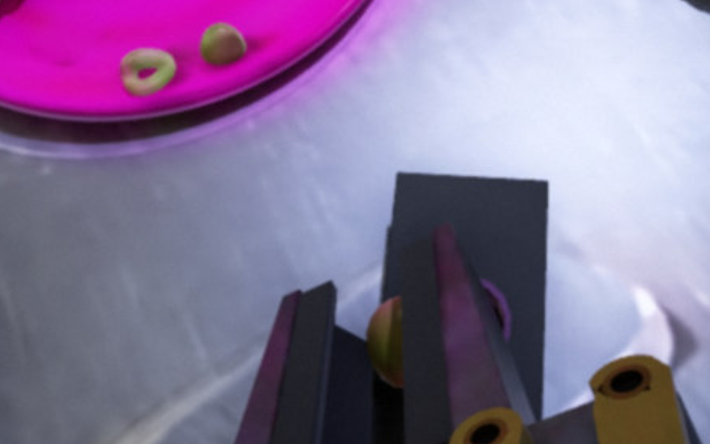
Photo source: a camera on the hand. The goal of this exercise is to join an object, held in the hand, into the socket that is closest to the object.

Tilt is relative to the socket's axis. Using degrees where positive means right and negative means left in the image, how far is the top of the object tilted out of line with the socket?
-5°
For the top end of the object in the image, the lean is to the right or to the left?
left
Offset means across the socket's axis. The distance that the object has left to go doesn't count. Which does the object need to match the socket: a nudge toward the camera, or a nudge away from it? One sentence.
It needs a nudge away from the camera.
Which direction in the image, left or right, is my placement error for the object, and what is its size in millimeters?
Left, 13 mm
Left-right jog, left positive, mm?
-13 mm
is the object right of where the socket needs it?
no
